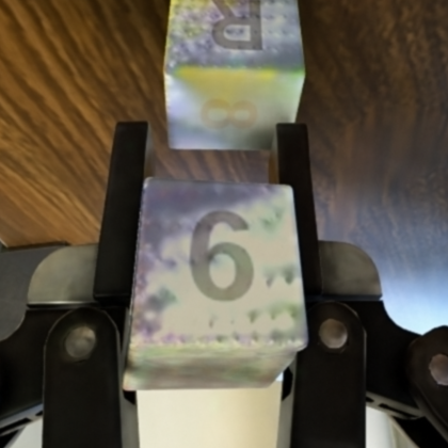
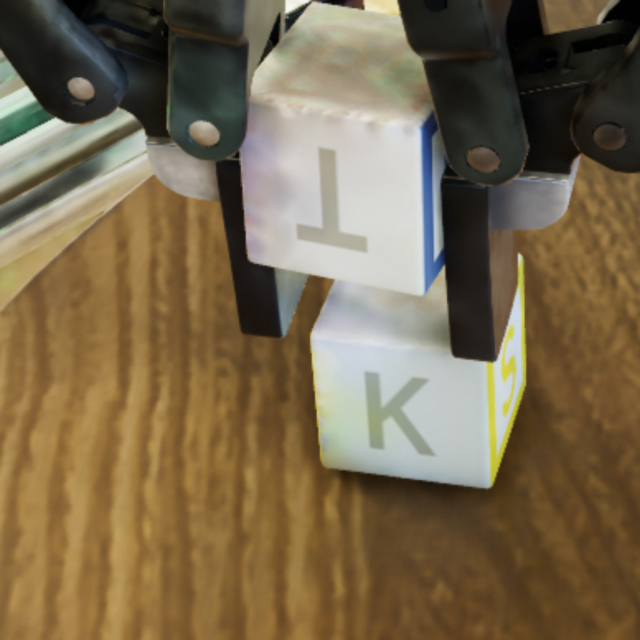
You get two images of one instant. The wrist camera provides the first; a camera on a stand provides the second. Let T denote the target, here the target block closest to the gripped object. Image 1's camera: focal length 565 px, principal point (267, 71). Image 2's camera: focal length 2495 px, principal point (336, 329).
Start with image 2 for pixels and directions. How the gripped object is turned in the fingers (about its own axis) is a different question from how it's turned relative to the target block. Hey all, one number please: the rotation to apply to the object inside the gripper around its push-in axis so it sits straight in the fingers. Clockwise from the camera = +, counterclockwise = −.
-9°
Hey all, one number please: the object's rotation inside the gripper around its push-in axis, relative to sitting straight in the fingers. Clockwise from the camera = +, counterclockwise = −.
9°
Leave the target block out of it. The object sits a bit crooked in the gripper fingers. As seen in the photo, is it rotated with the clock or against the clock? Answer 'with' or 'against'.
with
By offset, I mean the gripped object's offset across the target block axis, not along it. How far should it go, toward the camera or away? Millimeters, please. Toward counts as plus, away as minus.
-9.0 mm
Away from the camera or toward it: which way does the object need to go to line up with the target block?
away
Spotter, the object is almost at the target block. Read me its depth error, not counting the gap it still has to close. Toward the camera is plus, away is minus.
+9.0 mm
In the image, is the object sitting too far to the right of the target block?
No
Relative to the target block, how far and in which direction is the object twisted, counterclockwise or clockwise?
It's twisted 8° clockwise.
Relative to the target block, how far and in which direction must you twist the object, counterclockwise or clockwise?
Twist it 8° counterclockwise.
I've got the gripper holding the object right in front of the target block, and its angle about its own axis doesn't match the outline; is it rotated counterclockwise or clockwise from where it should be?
It's rotated 8° clockwise from where it should be.
